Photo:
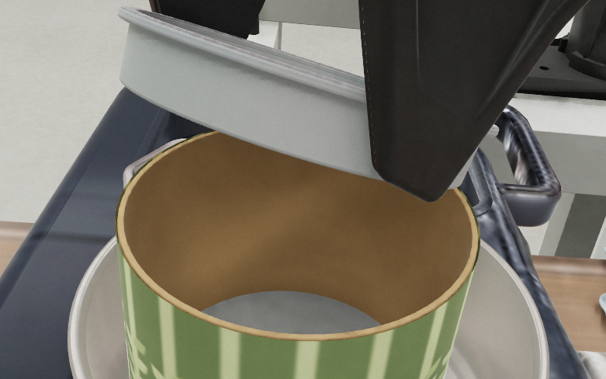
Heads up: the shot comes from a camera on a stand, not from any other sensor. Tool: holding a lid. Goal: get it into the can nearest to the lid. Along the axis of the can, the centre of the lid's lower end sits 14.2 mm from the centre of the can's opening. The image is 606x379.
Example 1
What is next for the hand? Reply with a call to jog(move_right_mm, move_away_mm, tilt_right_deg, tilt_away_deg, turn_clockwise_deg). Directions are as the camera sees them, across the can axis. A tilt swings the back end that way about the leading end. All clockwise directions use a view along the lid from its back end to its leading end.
jog(2.2, -3.0, -13, -22, 0)
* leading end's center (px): [294, 128]
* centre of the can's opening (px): [301, 207]
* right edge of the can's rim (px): [470, 219]
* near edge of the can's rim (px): [294, 334]
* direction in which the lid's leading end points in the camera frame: [-0.31, 0.94, 0.16]
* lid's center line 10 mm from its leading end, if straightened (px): [298, 73]
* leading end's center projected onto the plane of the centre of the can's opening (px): [289, 196]
